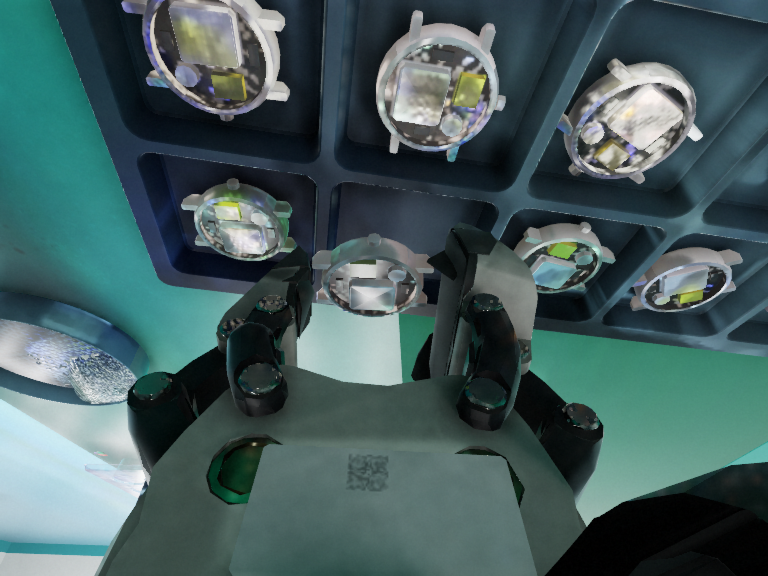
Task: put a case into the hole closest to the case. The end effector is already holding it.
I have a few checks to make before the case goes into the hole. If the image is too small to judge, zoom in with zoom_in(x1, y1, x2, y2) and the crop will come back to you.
zoom_in(180, 0, 630, 450)
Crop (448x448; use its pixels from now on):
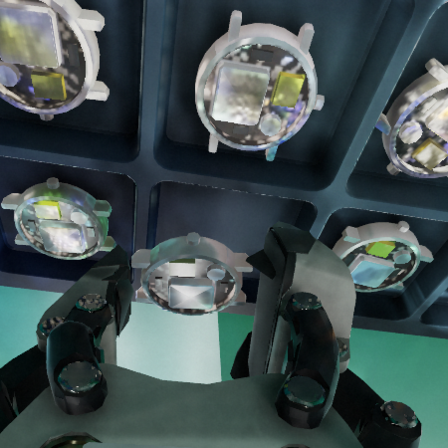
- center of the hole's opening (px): [222, 251]
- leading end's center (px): [192, 267]
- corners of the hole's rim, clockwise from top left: [152, 178], [321, 203], [273, 305], [143, 289]
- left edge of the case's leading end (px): [144, 266]
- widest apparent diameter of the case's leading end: 96 px
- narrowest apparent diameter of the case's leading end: 63 px
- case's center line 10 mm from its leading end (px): [191, 288]
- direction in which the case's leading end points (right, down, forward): [0.01, -0.78, 0.63]
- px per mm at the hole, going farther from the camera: 1.7
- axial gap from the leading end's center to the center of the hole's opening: 16.0 mm
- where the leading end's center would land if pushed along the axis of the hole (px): [194, 237]

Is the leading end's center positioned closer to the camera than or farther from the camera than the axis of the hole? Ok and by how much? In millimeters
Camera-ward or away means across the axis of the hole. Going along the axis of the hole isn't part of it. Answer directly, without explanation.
closer, 7.3 mm

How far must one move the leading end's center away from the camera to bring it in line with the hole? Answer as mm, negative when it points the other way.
7.3

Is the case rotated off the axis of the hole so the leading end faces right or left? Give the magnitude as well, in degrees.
left, 1 degree
